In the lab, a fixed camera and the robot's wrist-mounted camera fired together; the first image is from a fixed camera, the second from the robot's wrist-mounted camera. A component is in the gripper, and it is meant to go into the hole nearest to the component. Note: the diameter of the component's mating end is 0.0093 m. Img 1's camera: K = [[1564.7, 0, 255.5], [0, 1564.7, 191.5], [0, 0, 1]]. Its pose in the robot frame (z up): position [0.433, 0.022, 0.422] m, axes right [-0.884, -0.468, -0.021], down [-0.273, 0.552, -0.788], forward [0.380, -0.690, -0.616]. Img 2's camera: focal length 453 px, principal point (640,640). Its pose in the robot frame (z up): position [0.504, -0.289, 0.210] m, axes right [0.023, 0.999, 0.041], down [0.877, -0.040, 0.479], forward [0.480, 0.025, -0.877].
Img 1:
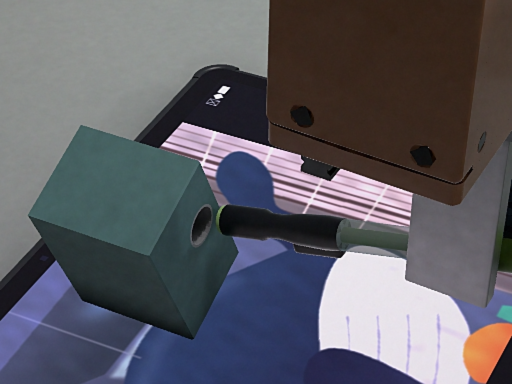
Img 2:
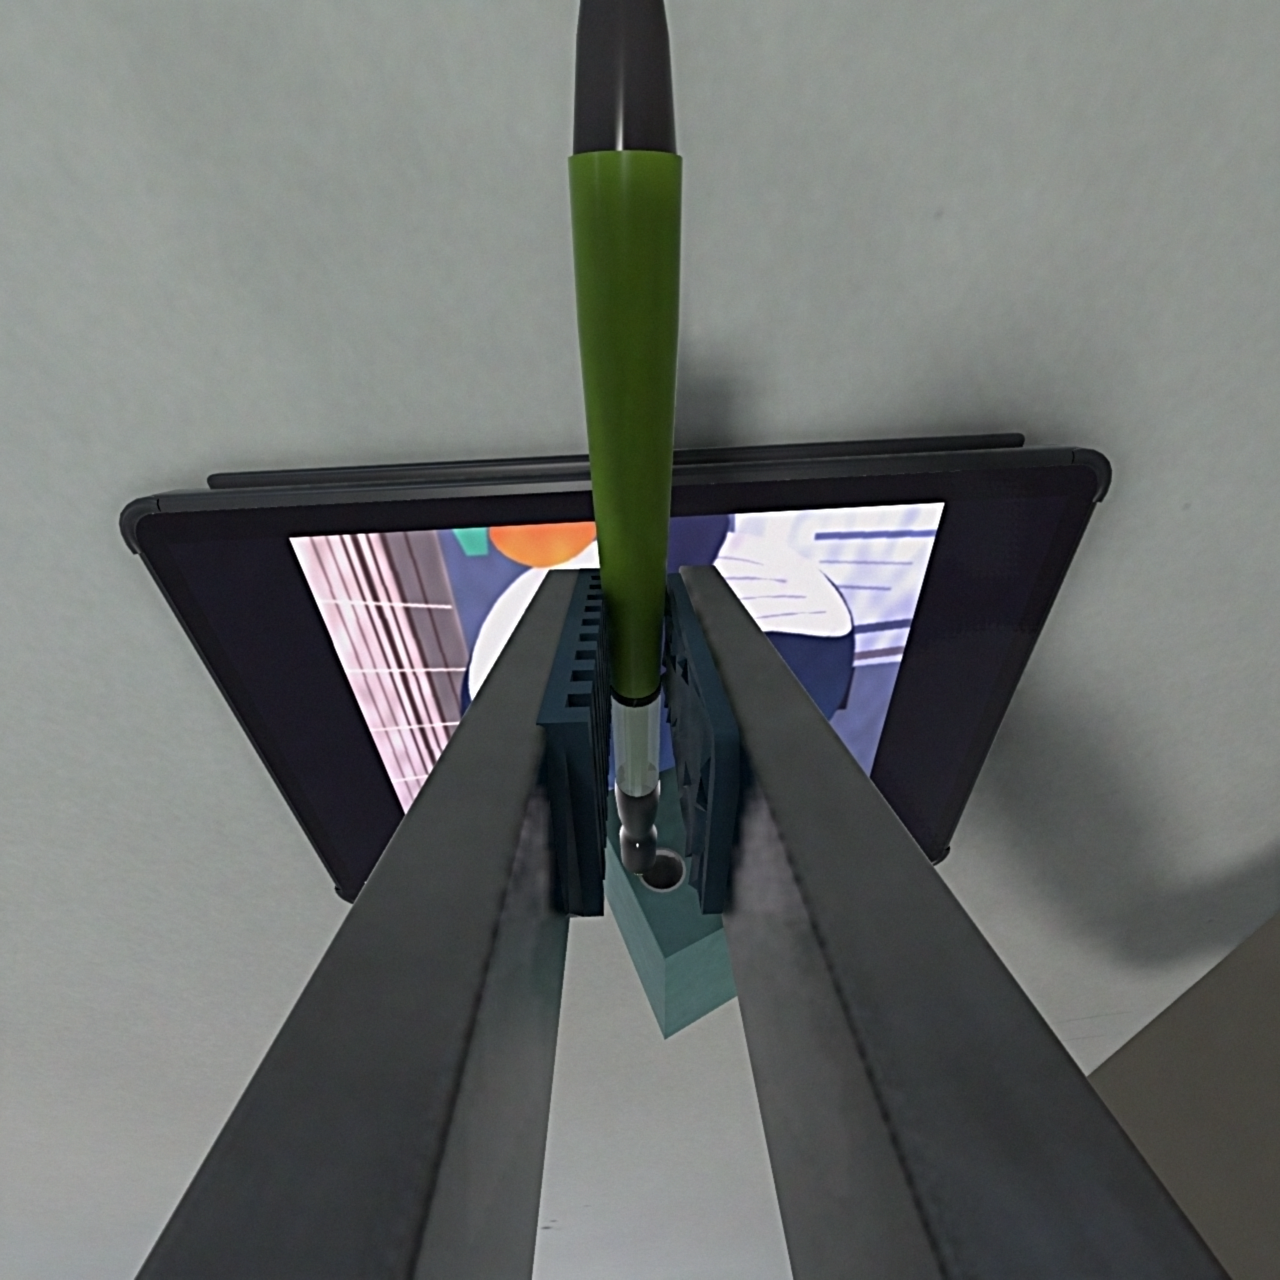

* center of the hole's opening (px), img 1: (201,225)
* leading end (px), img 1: (223,219)
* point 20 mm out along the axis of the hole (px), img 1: (261,245)
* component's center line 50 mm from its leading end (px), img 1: (374,238)
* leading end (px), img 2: (638,858)
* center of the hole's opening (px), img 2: (661,868)
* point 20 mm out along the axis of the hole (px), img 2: (661,819)
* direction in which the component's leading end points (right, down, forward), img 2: [0.01, 0.75, 0.66]
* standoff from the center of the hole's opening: 3.9 mm
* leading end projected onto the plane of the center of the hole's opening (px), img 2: (639,867)
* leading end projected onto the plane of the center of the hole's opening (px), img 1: (211,215)
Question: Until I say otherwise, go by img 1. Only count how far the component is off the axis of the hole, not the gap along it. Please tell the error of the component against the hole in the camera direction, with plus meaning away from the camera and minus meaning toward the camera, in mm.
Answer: +5.0 mm
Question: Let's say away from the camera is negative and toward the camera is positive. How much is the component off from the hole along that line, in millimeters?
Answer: -5.0 mm
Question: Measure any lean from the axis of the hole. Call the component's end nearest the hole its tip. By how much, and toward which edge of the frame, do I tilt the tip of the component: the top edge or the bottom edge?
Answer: 9° toward the top edge
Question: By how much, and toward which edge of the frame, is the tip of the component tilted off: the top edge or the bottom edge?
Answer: 9° toward the bottom edge
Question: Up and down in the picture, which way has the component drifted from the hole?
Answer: Up
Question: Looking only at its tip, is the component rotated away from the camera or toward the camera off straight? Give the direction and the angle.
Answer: Away from the camera, 9°
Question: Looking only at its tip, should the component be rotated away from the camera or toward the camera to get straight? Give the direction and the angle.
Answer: Toward the camera, 9°
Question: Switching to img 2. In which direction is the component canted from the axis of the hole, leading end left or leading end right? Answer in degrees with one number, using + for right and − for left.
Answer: -1
